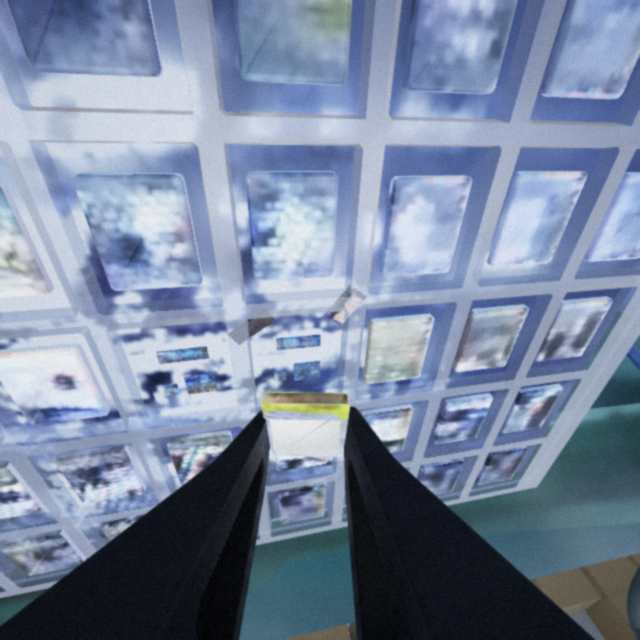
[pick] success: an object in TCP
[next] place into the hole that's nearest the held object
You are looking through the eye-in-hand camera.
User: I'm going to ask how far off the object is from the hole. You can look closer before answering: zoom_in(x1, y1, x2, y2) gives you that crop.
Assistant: zoom_in(170, 270, 430, 530)
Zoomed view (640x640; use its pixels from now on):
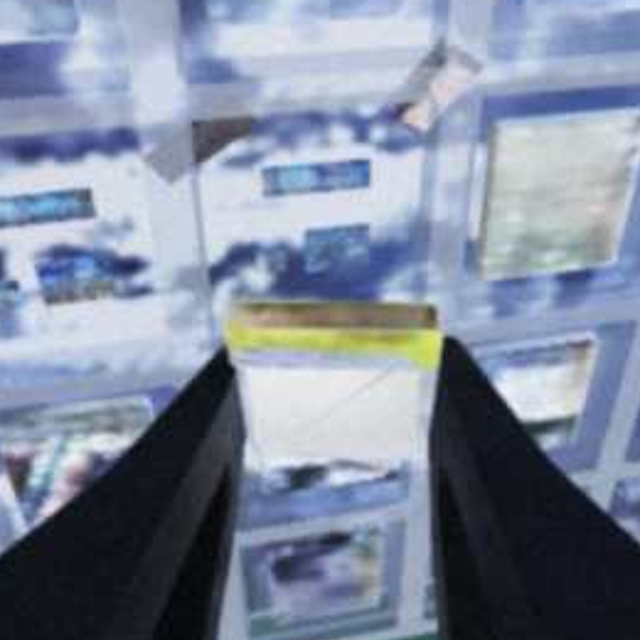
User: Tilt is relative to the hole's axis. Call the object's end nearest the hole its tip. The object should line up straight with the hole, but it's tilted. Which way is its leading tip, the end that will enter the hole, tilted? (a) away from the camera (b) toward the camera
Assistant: b
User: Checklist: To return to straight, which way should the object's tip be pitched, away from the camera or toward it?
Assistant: The tip should be pitched 8.0° away from the camera.
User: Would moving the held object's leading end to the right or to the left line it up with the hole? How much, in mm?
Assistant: Right, 1.1 mm
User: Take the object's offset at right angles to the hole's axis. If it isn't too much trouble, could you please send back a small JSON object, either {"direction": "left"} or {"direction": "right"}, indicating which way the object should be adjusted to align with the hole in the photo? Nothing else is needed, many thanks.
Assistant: {"direction": "right"}
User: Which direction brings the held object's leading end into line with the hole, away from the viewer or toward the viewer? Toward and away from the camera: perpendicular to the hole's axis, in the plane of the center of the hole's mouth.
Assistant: Toward
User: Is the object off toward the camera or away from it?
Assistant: away
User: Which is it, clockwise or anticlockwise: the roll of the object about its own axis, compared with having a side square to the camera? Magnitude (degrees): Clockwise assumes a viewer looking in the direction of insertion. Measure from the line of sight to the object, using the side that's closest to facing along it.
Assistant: Anticlockwise, 3.8°
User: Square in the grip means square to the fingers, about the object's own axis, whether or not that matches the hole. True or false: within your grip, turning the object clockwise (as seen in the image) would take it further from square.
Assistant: False
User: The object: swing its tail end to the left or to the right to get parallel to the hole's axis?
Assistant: Right
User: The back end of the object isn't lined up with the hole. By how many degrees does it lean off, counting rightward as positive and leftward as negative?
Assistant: -13.5°
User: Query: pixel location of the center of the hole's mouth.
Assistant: (318, 237)
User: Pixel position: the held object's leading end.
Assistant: (338, 368)
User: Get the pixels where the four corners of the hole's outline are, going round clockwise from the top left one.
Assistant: (183, 121), (442, 99), (423, 328), (211, 356)
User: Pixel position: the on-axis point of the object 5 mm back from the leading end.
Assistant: (336, 402)
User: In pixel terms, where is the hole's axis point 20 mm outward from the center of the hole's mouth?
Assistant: (339, 333)
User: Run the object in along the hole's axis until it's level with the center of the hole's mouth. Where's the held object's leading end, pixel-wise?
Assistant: (316, 261)
